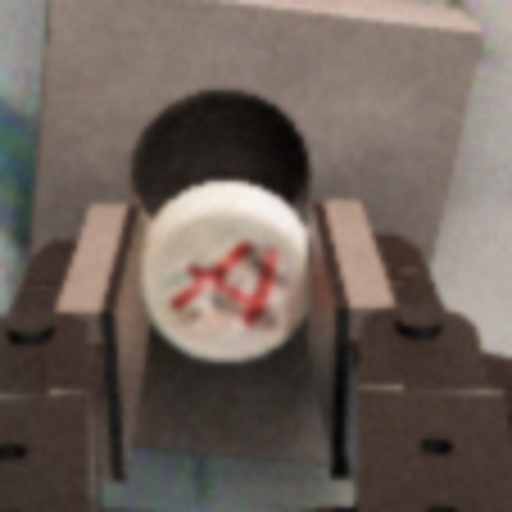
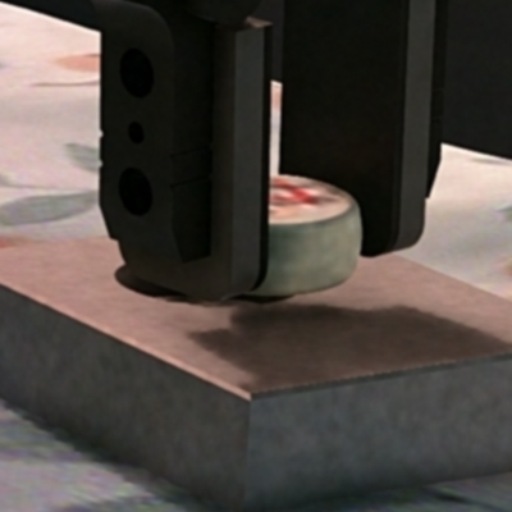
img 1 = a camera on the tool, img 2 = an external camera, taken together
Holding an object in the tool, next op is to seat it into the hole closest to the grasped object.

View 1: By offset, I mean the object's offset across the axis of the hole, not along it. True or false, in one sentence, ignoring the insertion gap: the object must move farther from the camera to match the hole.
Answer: False, it must not move farther from the camera.
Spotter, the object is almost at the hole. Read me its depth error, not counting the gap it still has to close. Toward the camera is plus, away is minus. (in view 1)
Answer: -10.7 mm
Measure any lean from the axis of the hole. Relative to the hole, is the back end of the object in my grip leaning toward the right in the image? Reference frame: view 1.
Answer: No
